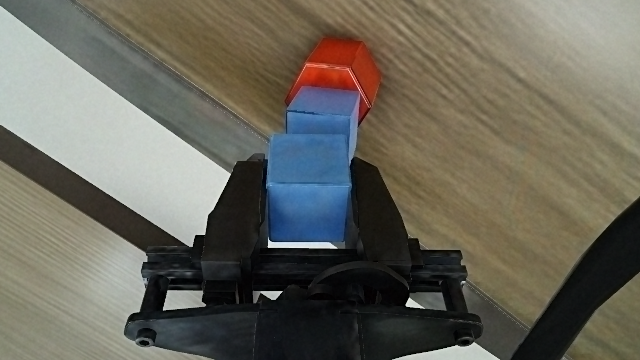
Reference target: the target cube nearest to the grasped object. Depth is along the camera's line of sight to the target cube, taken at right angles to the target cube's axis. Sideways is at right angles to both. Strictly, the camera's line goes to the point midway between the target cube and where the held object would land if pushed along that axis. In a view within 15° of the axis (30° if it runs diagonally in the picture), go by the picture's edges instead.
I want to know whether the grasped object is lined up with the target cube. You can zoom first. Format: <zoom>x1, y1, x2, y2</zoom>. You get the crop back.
<zoom>210, 100, 370, 260</zoom>
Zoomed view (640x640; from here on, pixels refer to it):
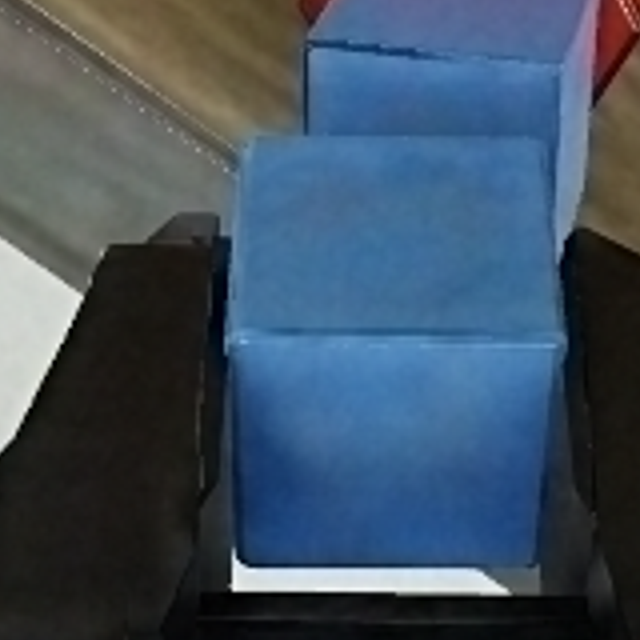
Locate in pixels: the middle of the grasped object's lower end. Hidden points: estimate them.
[390, 255]
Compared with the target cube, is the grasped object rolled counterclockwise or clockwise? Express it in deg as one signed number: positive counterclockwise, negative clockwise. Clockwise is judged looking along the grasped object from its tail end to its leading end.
-1
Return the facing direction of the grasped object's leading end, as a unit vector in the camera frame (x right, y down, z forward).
[-0.03, -0.65, 0.76]
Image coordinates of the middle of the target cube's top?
[425, 179]
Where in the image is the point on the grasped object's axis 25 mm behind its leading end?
[392, 427]
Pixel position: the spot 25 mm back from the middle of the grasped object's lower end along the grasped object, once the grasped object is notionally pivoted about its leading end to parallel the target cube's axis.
[326, 389]
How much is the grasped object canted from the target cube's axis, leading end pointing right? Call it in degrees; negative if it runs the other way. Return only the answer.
-16
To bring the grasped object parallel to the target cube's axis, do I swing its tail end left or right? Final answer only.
left
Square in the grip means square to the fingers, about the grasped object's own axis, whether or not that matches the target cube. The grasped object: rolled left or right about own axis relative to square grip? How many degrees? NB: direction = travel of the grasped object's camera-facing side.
left, 1°
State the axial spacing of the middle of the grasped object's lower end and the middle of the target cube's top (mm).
16.3 mm
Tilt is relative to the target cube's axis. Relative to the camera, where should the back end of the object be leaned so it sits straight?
Toward the camera
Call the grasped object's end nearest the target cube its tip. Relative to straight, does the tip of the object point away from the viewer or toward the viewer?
toward
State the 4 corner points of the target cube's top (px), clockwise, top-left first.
[297, 34], [565, 65], [547, 316], [299, 281]
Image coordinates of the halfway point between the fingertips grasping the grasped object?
[391, 320]
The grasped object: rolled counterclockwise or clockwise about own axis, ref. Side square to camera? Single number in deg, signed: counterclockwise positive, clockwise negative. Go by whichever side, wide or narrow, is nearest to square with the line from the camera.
-2
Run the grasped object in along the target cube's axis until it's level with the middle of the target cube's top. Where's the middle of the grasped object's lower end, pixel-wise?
[425, 182]
